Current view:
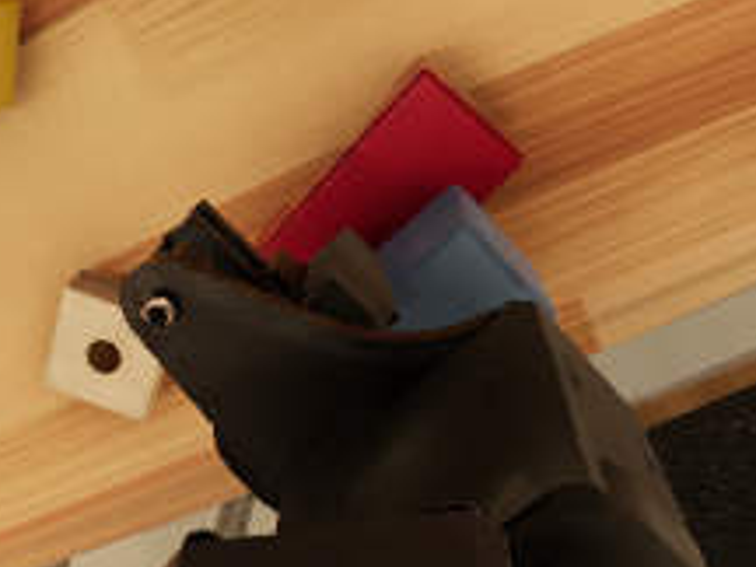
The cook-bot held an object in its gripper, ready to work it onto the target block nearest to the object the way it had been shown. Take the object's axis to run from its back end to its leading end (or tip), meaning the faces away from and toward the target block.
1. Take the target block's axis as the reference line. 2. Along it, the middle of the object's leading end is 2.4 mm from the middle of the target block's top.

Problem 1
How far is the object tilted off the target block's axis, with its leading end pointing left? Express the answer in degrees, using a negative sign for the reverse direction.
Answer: 2
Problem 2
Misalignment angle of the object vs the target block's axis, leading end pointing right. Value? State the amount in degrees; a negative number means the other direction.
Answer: -2
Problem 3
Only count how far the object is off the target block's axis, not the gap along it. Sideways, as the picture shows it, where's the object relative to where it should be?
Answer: Too far right
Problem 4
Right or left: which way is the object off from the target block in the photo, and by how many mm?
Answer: Right, 4.5 mm
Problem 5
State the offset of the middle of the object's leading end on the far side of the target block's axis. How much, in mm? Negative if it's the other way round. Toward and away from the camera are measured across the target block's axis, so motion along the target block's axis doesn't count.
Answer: 21.2
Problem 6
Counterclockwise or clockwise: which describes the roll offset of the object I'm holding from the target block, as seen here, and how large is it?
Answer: Clockwise, 6°.
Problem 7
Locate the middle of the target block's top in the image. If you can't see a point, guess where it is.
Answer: (379, 216)
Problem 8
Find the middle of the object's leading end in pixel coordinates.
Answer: (394, 313)
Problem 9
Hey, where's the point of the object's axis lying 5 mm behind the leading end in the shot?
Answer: (394, 322)
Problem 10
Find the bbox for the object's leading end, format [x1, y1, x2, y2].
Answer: [255, 179, 537, 433]
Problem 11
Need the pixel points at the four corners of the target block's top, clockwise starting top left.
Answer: (424, 65), (528, 160), (340, 353), (239, 272)
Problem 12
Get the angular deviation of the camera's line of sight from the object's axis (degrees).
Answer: 23°
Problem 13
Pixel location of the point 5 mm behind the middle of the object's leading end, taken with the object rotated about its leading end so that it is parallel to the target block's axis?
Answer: (394, 322)
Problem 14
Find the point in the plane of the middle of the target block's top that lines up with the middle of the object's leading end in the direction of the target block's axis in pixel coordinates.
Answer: (394, 309)
